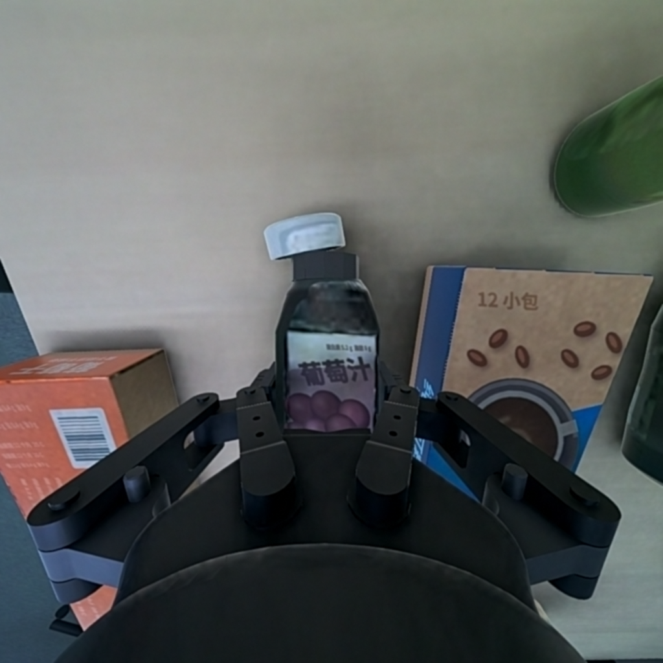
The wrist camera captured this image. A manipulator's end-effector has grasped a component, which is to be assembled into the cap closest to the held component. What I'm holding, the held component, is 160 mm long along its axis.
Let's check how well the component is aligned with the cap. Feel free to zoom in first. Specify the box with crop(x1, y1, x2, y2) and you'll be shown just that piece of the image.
crop(190, 170, 510, 490)
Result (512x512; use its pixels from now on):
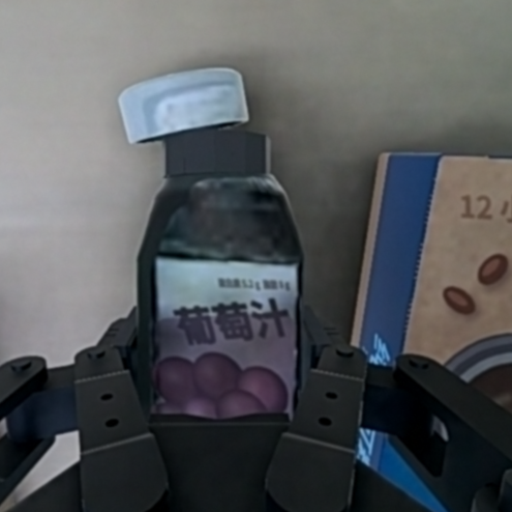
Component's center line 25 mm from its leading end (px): (216, 213)
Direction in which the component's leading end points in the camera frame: [-0.01, -0.99, -0.12]
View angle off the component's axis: 80.0°
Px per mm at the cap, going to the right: 2.8
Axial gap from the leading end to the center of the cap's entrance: 5 mm
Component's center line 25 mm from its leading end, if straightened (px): (229, 211)
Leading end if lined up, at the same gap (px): (192, 145)
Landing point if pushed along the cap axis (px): (213, 126)

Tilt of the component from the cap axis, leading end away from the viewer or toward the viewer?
Away

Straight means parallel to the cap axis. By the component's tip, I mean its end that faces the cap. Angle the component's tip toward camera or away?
toward

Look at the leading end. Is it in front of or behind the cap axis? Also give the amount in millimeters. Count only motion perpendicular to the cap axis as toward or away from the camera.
Hard to tell from this view: probably between 9 mm in front and 12 mm behind. I'd look again from closer, or from another side.

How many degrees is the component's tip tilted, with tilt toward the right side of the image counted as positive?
10.4°

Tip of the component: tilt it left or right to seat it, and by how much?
Left by 10.4°

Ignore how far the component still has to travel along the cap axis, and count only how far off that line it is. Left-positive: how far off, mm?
-9 mm

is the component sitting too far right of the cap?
yes
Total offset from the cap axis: 11 mm
